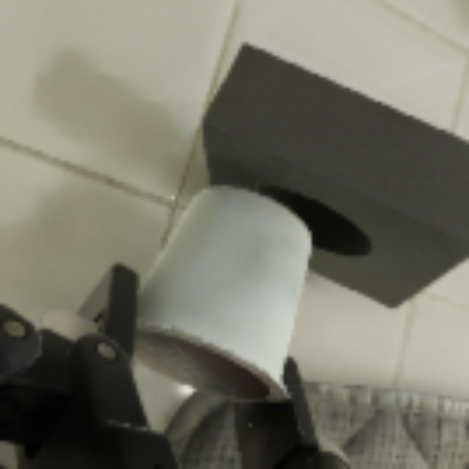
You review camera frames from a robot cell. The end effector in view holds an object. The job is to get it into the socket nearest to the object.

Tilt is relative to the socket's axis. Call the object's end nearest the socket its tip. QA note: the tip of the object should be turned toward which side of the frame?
Right
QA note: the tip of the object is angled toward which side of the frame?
Left
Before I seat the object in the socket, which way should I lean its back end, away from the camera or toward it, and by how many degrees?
Away from the camera, by 11.9 degrees.
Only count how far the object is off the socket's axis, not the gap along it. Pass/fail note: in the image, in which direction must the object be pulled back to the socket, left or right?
Right
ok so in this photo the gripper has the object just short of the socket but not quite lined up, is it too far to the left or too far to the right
too far to the left
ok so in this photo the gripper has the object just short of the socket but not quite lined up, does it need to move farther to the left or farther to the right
farther to the right
